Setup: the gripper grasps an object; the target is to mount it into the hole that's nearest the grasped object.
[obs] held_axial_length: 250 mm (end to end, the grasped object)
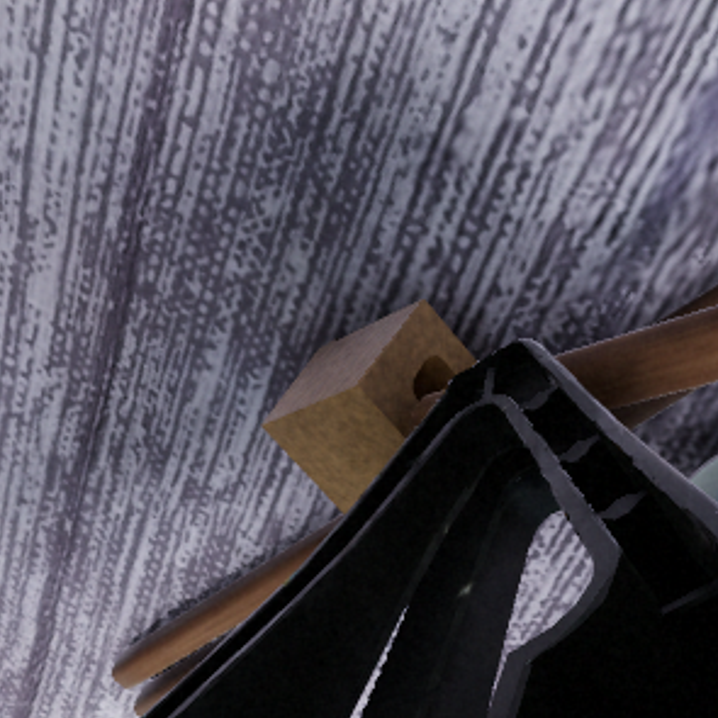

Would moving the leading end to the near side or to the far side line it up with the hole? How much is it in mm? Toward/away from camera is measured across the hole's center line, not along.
7.1 mm to the far side

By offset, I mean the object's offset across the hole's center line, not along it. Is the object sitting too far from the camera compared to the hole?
No

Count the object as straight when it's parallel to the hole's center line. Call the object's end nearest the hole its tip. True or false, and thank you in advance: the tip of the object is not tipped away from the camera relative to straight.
True

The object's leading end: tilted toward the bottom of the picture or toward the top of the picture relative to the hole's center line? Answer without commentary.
up

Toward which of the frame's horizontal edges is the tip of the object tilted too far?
Toward the top edge
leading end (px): (425, 426)
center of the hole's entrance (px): (437, 386)
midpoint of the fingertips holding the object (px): (518, 392)
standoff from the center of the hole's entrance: 3.5 mm
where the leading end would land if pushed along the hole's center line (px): (410, 431)
